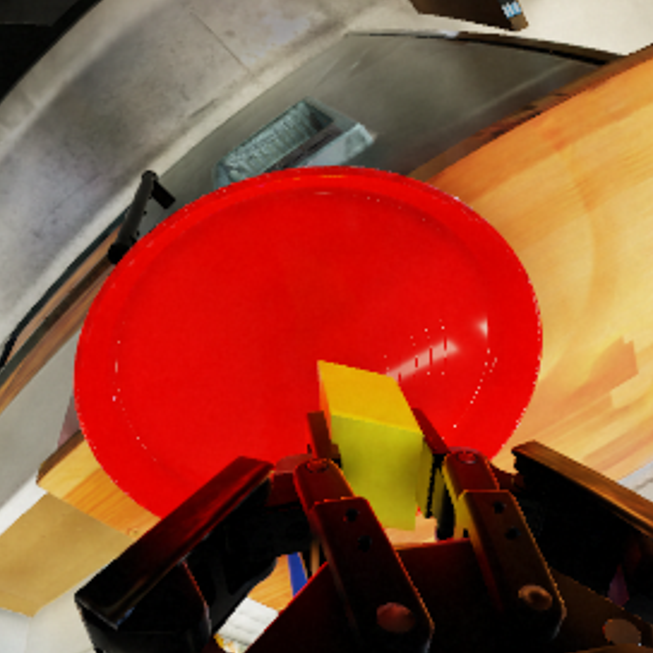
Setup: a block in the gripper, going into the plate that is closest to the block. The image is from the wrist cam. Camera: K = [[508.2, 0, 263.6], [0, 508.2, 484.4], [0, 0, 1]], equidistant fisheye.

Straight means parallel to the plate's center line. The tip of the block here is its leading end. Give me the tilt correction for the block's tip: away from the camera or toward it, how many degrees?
Toward the camera, 14°
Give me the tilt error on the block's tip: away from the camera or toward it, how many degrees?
Away from the camera, 14°
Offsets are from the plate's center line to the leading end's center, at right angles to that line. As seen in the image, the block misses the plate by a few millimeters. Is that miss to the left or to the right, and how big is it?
To the right, 12 mm
